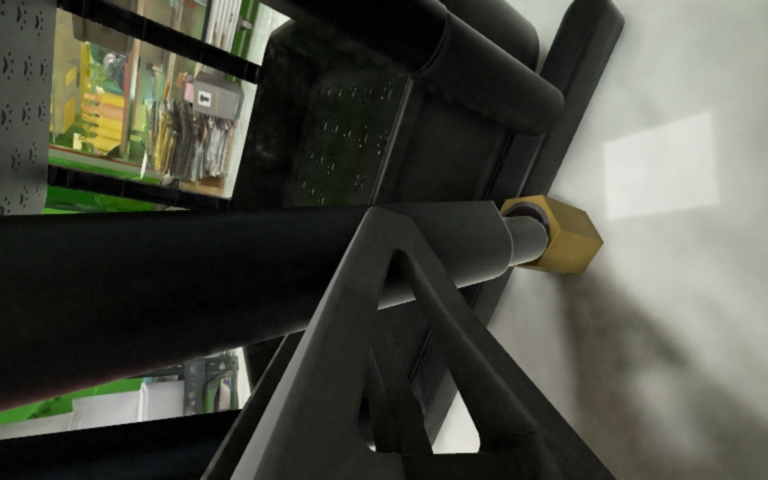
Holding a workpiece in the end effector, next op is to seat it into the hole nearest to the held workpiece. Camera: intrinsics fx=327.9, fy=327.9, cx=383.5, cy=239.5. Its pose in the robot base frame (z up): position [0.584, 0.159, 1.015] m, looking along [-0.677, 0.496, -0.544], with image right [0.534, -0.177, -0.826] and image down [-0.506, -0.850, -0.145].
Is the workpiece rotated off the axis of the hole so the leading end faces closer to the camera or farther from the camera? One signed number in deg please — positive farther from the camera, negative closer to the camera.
7.1
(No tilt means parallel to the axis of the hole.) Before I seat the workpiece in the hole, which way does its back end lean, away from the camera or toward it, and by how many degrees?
Toward the camera, by 7.1 degrees.
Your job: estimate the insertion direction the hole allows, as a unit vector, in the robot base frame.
[0.00, 0.00, -1.00]
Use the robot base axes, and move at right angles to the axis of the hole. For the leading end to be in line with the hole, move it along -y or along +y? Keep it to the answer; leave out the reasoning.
+y
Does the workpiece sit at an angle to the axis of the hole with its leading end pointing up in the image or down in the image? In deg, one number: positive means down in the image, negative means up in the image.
-12.2
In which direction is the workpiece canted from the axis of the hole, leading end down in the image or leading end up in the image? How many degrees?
Up, 12.2°
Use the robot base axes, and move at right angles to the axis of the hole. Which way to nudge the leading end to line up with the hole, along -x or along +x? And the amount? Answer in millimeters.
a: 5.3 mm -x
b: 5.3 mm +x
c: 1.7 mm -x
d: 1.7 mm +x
a
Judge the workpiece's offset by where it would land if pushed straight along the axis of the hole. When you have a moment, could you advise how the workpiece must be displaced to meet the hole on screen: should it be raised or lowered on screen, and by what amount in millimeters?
Raised, 3.0 mm
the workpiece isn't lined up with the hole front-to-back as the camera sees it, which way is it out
forward, toward the camera
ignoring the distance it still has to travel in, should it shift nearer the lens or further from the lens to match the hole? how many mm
further from the lens, 10.3 mm
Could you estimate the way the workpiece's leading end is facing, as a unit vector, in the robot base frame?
[0.06, 0.24, -0.97]
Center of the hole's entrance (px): x=520, y=230
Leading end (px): x=525, y=238
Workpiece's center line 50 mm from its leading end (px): x=456, y=249
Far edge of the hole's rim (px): x=500, y=225
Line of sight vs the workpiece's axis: 29.8°
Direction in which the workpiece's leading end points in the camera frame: [0.79, -0.09, 0.60]
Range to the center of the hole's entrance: 18.4 cm
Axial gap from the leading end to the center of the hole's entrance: 8.8 mm
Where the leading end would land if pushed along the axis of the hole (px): x=536, y=241
